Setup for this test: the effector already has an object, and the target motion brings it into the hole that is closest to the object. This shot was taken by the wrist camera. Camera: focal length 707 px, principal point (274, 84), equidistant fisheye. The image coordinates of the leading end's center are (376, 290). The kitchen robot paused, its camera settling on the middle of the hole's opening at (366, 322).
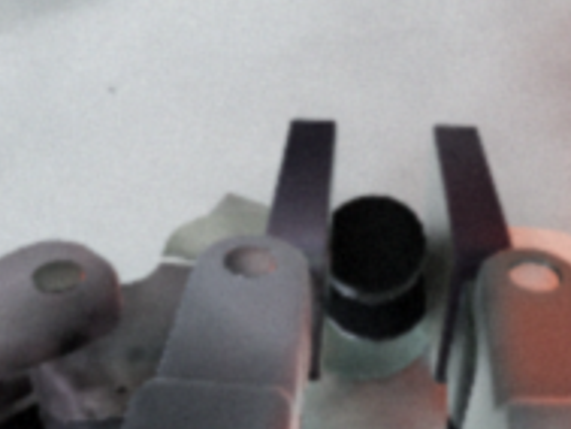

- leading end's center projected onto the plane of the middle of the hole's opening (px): (378, 303)
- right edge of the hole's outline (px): (432, 312)
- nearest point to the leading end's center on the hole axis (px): (364, 310)
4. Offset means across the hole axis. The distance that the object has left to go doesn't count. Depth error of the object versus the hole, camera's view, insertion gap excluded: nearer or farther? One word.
farther
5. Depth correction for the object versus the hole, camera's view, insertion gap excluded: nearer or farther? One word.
nearer
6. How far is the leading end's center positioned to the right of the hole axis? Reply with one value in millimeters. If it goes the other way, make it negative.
3
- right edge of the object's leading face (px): (433, 281)
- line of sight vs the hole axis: 36°
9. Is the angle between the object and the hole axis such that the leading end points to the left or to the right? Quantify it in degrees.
0°
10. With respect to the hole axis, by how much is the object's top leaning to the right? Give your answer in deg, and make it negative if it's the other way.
0
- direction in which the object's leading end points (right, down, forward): [0.15, 0.59, 0.79]
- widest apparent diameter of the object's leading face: 113 px
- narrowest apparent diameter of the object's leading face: 105 px
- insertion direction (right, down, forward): [0.18, 0.81, 0.56]
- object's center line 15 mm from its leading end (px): (373, 258)
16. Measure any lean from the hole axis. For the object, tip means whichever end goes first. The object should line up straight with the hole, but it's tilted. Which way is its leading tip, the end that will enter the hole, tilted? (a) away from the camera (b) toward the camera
a
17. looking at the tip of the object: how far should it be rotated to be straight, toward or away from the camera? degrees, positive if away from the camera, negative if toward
-19°
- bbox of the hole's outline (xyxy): [300, 271, 433, 379]
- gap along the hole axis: 4 mm
